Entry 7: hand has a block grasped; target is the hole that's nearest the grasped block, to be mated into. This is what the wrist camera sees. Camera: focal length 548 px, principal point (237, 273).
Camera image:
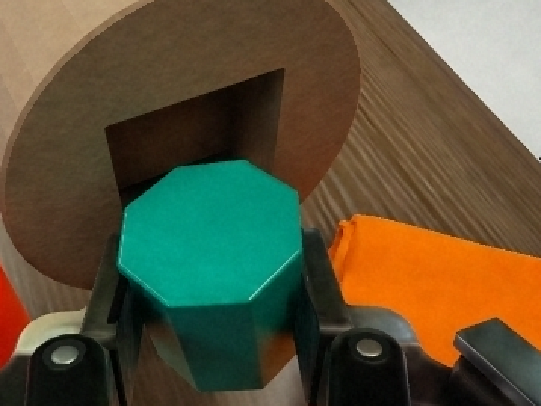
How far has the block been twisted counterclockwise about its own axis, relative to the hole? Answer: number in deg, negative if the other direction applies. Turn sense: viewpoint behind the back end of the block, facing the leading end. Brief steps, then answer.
Across its leading end, its midline runs from (185, 223) to (257, 216)
Matched to the hole, that would run from (184, 221) to (257, 219)
So it's rolled about 7° counterclockwise
Answer: 7
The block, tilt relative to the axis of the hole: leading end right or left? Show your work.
Leading end at (221, 220)
30 mm back along its center line: (224, 322)
If it were straight, that would be at (282, 313)
The difference has a component of 52.5 px left
At about 4.46 px/mm, that's 52.5 / 4.46 = 11.8 mm
Its back end leans asin(11.8 / 30) = 23° that way, so its leading end points right
Answer: right
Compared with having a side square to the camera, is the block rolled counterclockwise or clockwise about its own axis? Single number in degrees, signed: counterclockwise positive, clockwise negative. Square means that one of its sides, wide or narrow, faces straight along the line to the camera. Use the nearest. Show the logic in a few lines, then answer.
Across its leading end, its midline runs from (185, 223) to (257, 216)
Square to the camera, that would run from (184, 221) to (257, 219)
So it's rolled about 6° counterclockwise
Answer: 6
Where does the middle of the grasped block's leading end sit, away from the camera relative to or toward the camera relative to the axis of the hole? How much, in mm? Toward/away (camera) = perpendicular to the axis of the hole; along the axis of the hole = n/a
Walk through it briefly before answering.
Leading end at (221, 220), hole at (201, 169)
Gap along the axis ≈ 8.0 mm
Pushed straight in, it lands at (206, 198)
Its miss has a component of 26.5 px away from the camera
Scale that way ≈ 2.43 px/mm
Offset = 26.5 / 2.43 = 10.9 mm
Answer: 10.9 mm away
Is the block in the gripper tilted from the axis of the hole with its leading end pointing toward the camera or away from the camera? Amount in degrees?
13° away
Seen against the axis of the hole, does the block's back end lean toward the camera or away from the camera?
toward
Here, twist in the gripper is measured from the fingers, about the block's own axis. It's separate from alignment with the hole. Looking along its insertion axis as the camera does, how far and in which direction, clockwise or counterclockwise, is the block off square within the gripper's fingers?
It's 7° counterclockwise off square in the fingers.
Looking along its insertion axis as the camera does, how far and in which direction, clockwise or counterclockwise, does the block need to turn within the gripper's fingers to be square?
It needs to turn 7° clockwise in the fingers.
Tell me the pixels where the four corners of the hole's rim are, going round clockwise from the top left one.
(103, 127), (285, 66), (269, 199), (133, 254)
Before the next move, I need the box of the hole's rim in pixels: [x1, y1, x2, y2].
[103, 66, 285, 254]
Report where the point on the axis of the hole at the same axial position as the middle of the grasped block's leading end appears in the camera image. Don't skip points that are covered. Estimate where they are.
(217, 192)
